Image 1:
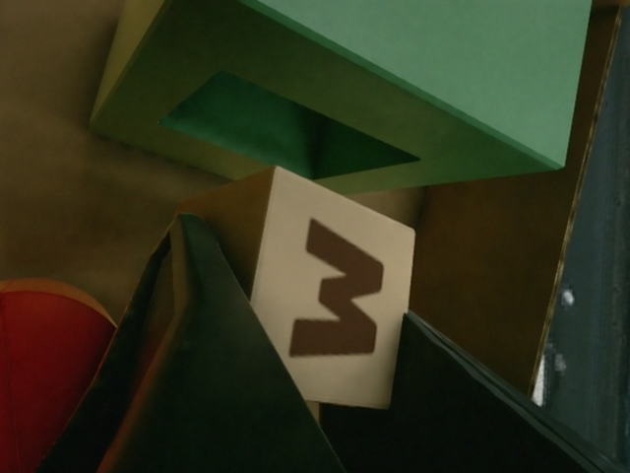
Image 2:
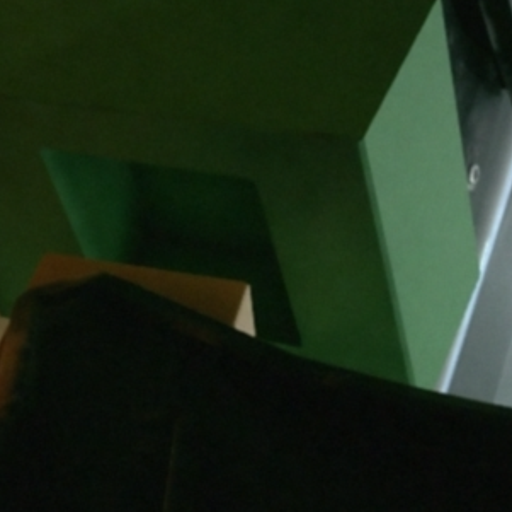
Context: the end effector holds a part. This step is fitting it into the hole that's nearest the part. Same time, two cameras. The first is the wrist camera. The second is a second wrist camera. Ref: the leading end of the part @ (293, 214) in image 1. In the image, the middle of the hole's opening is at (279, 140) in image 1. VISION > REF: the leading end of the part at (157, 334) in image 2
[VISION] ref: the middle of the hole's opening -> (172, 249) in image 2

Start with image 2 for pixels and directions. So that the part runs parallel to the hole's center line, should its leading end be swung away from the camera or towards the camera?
Towards
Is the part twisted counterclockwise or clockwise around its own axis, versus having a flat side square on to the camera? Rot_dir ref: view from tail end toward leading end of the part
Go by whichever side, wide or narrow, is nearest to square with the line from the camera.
Counterclockwise
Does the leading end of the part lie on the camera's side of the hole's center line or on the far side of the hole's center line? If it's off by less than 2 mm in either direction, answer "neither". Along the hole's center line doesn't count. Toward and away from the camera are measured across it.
Far side
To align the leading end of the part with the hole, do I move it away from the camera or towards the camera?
Towards
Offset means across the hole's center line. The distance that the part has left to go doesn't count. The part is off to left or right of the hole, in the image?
Right
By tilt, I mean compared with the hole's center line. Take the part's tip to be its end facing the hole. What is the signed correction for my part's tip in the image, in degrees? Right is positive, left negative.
7°
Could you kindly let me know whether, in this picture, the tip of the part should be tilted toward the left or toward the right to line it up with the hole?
The tip should be tilted toward the right.
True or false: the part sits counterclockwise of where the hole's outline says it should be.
False.
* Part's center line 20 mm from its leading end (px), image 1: (273, 329)
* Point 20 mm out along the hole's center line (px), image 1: (253, 249)
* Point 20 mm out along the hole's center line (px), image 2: (111, 348)
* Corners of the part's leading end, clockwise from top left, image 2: (43, 249), (250, 280), (265, 414), (78, 379)
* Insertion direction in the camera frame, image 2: [0.46, -0.67, 0.58]
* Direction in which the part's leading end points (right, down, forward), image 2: [0.32, -0.67, 0.67]
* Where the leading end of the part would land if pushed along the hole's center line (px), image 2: (193, 273)
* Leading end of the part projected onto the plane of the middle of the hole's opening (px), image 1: (309, 147)
